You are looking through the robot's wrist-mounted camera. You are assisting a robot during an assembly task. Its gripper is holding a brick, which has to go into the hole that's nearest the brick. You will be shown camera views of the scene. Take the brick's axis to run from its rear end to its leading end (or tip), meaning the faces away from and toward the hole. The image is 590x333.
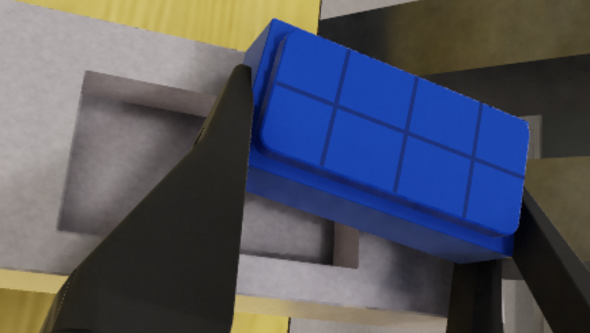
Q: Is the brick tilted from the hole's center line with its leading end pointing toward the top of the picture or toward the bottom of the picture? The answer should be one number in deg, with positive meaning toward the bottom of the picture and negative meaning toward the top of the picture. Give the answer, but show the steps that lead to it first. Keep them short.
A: Leading end at (354, 158)
20 mm back along its center line: (396, 137)
If it were straight, that would be at (397, 131)
The difference has a component of 6.0 px toward the bottom of the picture
At about 4.55 px/mm, that's 6.0 / 4.55 = 1.3 mm
Its rear end leans asin(1.3 / 20) = 4° that way, so its leading end points toward the top of the picture
=> -4
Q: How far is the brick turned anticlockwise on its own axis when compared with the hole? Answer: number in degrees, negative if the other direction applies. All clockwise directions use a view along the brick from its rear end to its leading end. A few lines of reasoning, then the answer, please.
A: Across its leading end, its midline runs from (340, 223) to (368, 98)
Matched to the hole, that would run from (351, 226) to (358, 95)
So it's rolled about 10° clockwise
=> -10
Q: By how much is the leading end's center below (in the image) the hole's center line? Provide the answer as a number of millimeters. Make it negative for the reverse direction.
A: -3.5
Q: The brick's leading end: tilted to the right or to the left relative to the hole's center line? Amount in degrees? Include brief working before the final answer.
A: Leading end at (354, 158)
20 mm back along its center line: (396, 137)
If it were straight, that would be at (397, 131)
The difference has a component of 1.0 px to the left
At about 4.29 px/mm, that's 1.0 / 4.29 = 0.2 mm
Its rear end leans asin(0.2 / 20) = 1° that way, so its leading end points to the right
=> Right, 1°
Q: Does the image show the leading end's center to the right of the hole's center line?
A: Yes
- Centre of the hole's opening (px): (224, 171)
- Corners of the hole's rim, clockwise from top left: (84, 69), (360, 124), (358, 269), (55, 230)
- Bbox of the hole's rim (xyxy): [55, 69, 360, 269]
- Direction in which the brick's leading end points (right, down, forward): [-0.34, 0.27, 0.90]
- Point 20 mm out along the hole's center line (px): (251, 146)
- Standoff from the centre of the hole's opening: 9.5 mm
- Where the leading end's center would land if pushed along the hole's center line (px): (337, 169)
